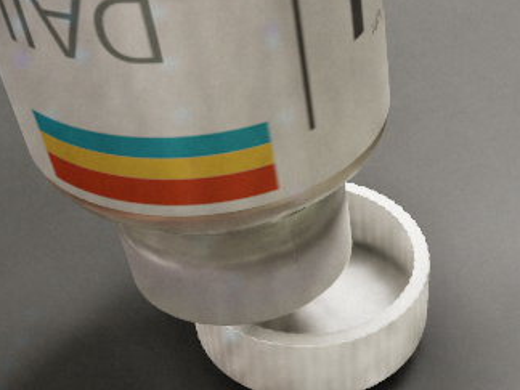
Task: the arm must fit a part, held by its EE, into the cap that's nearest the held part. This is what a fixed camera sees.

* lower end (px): (242,248)
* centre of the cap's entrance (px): (309,255)
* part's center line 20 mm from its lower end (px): (220,144)
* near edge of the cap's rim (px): (318,334)
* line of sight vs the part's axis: 50°
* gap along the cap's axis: 3 mm
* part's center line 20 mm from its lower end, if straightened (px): (229,148)
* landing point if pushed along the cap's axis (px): (244,263)
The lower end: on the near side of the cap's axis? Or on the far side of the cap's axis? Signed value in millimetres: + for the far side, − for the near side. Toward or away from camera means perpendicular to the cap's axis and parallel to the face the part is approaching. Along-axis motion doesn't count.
-1
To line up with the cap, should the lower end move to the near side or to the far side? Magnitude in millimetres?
1 mm to the far side
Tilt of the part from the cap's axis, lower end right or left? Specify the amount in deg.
4° right
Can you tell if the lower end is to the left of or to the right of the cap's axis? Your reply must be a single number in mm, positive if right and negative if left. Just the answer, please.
-10
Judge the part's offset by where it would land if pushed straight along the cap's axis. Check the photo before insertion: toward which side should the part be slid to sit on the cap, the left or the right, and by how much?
The right, 10 mm
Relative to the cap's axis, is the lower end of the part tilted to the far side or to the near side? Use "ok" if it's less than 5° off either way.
ok
